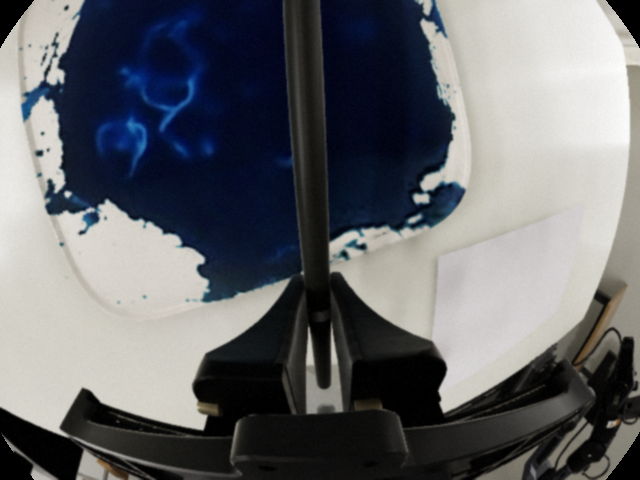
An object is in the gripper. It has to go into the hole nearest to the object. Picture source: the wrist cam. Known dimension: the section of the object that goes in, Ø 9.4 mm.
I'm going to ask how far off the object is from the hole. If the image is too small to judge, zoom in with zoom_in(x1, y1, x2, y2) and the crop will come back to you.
zoom_in(270, 330, 370, 430)
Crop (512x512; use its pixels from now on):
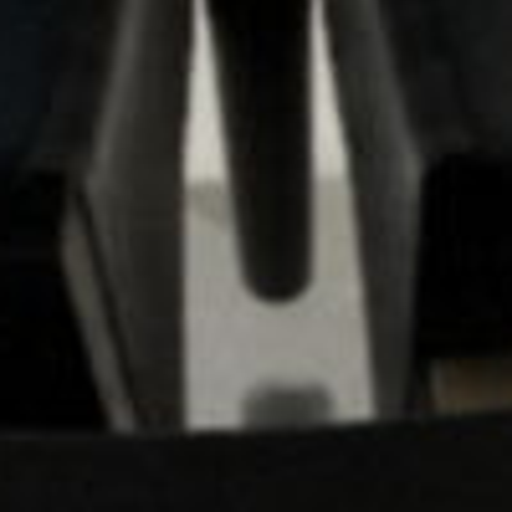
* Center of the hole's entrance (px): (287, 411)
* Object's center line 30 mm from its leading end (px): (266, 119)
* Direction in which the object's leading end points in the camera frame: [0.05, 0.92, 0.39]
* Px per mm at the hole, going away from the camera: 6.2
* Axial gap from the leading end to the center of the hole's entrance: 3.27 cm
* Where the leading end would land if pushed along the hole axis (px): (284, 427)

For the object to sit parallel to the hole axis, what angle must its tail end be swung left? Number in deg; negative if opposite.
-1

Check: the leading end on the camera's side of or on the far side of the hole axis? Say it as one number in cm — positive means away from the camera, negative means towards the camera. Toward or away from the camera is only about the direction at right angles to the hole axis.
-0.25

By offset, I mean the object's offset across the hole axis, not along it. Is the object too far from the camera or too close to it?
Too close to the camera, by 2.5 mm.
